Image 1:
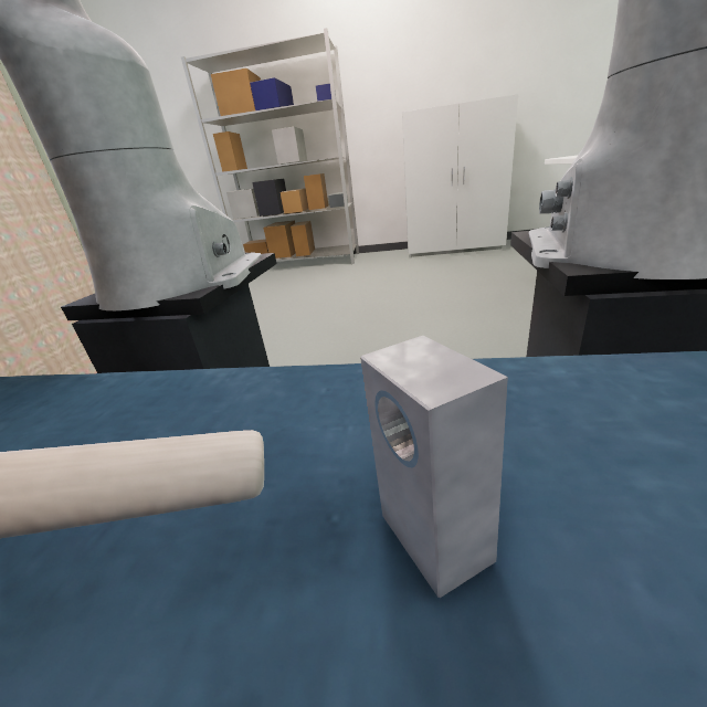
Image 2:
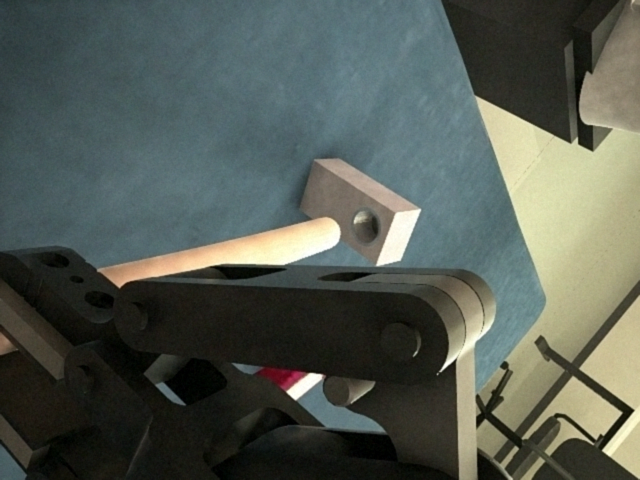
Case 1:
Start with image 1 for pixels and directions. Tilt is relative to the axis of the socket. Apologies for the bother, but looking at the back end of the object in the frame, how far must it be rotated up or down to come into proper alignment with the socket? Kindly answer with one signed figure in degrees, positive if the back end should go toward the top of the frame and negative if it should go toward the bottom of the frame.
-16°
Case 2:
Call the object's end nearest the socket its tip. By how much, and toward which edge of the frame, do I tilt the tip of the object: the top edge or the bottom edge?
16° toward the top edge
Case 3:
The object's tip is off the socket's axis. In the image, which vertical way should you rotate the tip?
Up
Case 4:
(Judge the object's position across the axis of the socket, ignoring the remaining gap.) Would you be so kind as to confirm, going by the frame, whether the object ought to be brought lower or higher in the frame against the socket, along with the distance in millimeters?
Lower, 4.5 mm
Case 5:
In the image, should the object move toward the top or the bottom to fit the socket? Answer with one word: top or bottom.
bottom
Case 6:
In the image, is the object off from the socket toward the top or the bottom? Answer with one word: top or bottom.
top
